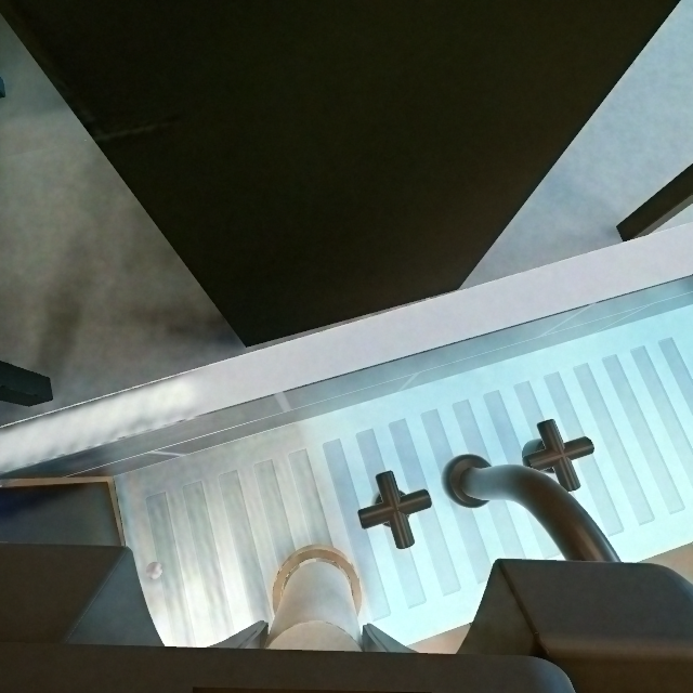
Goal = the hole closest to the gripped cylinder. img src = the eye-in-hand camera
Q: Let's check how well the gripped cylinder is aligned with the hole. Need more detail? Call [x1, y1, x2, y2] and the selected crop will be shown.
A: [240, 520, 400, 680]
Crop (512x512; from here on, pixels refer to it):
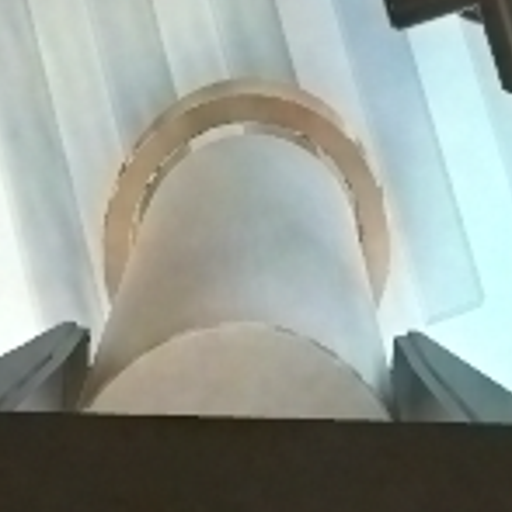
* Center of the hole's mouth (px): [247, 247]
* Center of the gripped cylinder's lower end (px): [248, 250]
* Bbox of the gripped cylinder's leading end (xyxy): [138, 132, 357, 373]
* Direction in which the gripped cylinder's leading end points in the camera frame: [-0.05, 0.27, 0.96]
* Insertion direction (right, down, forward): [-0.06, 0.25, 0.97]
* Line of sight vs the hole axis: 13°
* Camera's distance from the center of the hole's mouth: 24.1 cm
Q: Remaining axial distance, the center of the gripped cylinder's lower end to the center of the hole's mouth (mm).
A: Unclear from nearly end-on: probably 0 to 20 mm. A side view would settle it.
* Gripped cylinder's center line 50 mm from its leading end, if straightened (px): [247, 378]
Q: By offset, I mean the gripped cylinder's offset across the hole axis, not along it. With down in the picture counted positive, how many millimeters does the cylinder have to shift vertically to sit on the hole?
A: 2.0 mm
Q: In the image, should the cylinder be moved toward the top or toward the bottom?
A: Bottom
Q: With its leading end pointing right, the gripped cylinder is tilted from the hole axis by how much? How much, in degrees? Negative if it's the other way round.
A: 1
